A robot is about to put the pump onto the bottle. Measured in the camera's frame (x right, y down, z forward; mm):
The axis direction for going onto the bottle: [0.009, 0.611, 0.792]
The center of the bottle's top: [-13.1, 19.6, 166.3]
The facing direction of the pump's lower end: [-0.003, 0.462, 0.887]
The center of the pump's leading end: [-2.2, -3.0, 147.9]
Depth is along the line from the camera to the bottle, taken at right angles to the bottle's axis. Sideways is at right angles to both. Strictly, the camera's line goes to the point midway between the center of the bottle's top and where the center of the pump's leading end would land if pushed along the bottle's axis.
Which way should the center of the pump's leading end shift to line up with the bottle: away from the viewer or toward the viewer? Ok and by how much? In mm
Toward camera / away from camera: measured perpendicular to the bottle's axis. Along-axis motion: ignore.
toward, 5.6 mm
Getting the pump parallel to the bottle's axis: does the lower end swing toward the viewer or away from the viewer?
toward
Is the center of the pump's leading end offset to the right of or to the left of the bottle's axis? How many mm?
right, 11.8 mm
